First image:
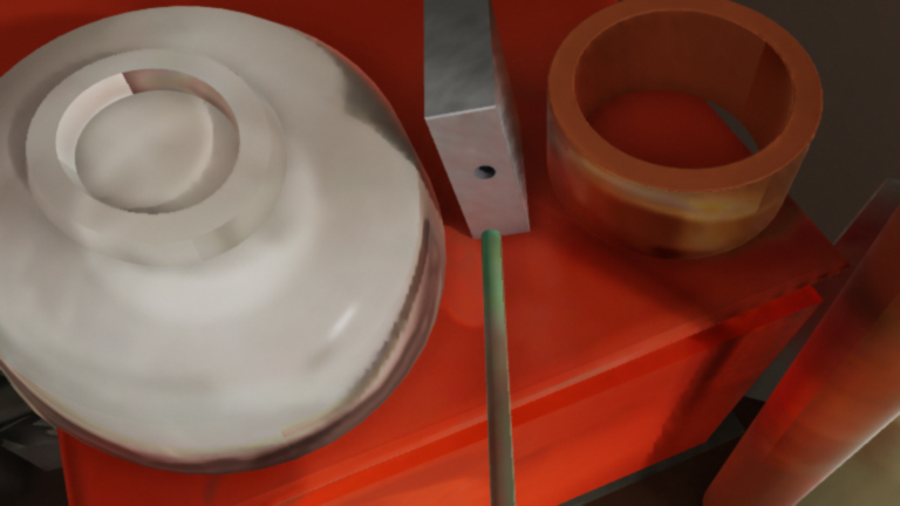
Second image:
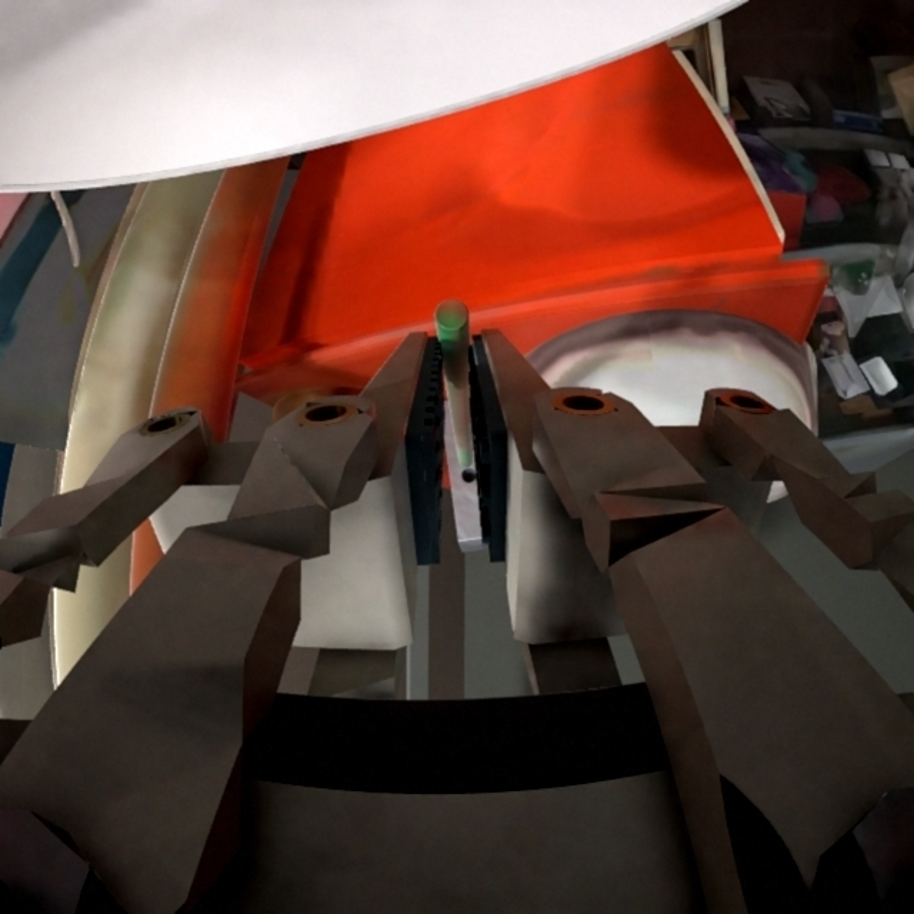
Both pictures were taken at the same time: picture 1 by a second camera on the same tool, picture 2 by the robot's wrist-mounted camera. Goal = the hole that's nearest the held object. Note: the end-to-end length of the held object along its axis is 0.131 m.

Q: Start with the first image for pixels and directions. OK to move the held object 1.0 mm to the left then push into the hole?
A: Not yet. Swing the held object's back end 4 degrees further from the camera, pivoting on its leading end. Then make that move, and slide it straight in.
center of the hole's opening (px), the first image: (484, 172)
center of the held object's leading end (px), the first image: (491, 234)
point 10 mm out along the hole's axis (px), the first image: (485, 196)
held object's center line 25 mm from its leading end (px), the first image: (494, 299)
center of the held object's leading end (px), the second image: (465, 460)
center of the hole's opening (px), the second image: (468, 475)
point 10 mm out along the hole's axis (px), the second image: (468, 470)
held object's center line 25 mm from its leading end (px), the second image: (464, 447)
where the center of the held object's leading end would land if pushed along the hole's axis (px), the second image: (466, 474)
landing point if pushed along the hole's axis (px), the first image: (487, 172)
